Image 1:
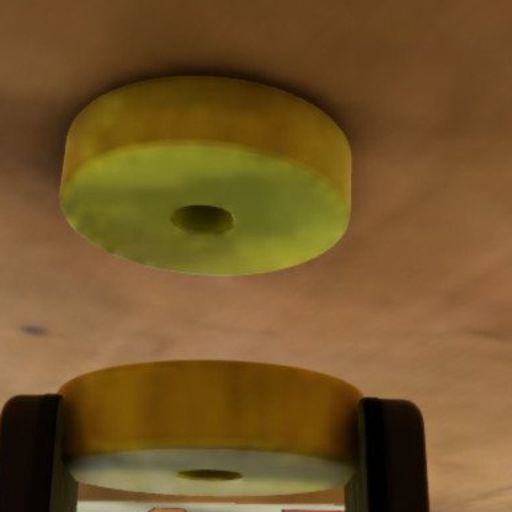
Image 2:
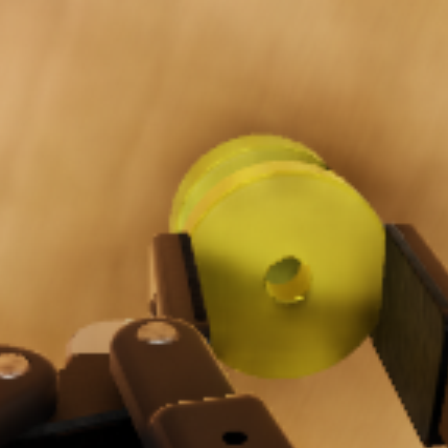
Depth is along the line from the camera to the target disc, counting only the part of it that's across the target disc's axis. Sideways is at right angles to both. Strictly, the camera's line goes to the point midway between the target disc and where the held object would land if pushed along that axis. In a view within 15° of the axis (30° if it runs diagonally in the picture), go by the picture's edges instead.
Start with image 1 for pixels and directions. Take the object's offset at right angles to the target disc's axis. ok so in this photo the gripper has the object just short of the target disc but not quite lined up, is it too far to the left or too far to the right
too far to the right
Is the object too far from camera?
Yes
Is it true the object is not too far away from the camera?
No
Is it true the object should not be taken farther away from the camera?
Yes
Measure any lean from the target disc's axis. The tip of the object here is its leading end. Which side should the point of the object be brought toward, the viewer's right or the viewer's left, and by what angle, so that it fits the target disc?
The viewer's right, 3.2°
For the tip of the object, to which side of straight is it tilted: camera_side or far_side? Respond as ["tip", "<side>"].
["tip", "camera_side"]
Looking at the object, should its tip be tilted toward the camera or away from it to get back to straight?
away
